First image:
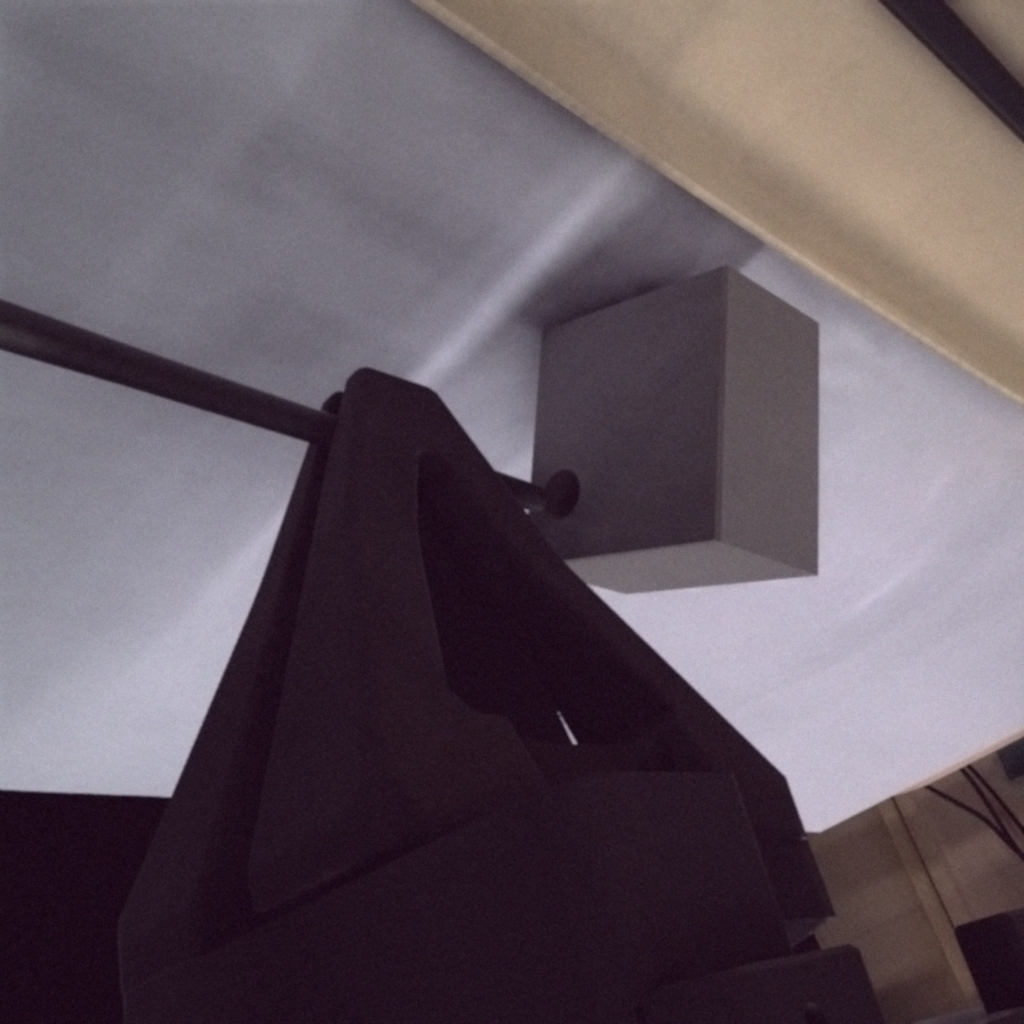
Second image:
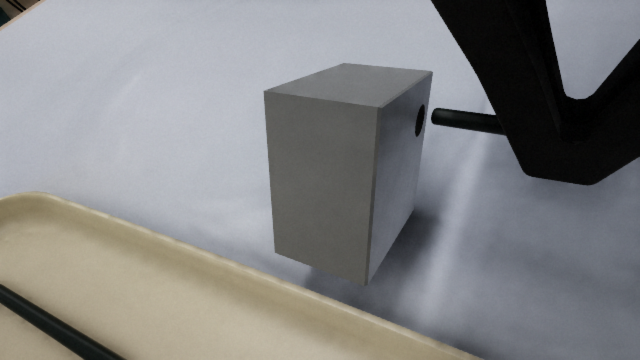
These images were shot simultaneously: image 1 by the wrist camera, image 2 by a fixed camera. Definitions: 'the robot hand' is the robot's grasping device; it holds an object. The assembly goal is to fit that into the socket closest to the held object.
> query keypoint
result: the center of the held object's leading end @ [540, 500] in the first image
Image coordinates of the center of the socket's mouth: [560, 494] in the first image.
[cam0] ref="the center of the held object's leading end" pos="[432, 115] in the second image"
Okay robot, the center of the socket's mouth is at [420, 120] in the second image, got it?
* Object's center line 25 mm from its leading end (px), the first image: [420, 460]
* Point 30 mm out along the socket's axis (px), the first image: [415, 445]
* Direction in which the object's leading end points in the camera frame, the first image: [0.72, 0.22, 0.66]
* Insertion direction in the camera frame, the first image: [0.73, 0.22, 0.65]
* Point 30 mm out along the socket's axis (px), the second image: [553, 141]
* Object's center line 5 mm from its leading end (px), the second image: [452, 118]
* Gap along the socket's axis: 2.5 mm
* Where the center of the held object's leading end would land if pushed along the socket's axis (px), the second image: [422, 114]
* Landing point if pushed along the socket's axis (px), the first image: [551, 503]
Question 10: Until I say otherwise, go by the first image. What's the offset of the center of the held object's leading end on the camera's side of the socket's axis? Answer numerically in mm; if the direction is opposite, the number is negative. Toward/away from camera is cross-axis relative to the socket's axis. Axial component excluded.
-1.6
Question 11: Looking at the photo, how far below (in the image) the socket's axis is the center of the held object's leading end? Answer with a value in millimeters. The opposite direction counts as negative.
1.8
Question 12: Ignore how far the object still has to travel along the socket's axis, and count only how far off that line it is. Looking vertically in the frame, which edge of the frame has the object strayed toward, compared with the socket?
The bottom edge
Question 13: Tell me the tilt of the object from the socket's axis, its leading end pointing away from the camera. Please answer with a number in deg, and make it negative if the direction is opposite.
1
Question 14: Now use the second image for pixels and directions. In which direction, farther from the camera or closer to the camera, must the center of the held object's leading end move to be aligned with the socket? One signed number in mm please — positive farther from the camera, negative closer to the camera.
-1.7
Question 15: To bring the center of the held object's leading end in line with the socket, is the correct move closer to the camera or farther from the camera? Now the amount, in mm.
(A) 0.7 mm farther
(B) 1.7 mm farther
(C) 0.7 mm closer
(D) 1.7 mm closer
D
